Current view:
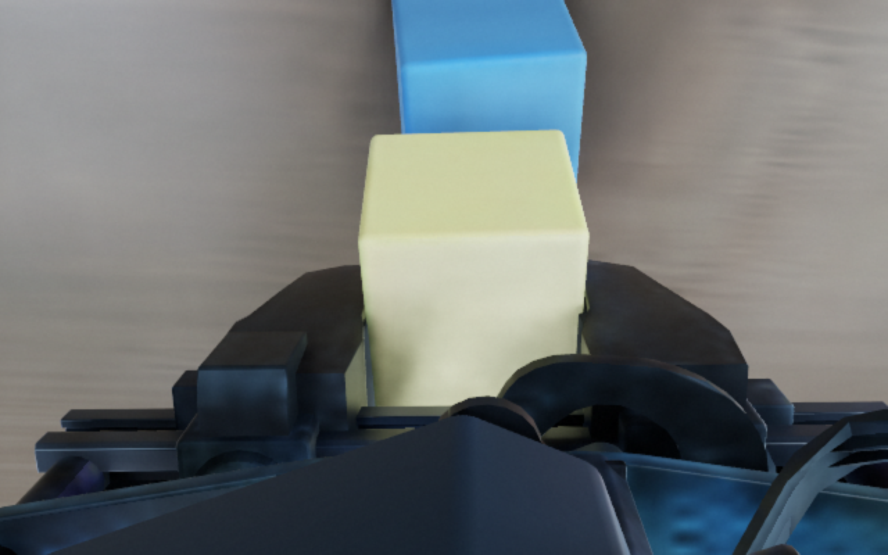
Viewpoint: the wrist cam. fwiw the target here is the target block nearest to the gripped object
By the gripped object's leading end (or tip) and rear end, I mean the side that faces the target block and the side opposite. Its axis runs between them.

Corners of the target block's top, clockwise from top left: [399, 65], [590, 50], [567, 326], [419, 340]
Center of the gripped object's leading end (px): [469, 293]
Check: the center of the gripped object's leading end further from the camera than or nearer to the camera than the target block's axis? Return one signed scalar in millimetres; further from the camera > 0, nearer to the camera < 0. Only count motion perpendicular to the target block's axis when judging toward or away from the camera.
4.7
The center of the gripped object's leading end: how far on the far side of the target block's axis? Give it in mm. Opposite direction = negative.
4.7
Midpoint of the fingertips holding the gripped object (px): [473, 337]
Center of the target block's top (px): [494, 213]
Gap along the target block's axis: 14.0 mm
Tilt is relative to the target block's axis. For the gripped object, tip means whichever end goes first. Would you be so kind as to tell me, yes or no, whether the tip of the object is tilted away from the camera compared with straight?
Yes
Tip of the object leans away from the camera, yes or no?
Yes
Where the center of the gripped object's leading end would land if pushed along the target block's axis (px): [460, 240]
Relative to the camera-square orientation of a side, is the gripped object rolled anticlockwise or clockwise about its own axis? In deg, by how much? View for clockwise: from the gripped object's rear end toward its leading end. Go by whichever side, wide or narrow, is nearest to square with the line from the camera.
Clockwise, 2°
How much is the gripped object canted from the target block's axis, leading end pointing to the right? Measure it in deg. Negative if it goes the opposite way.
4
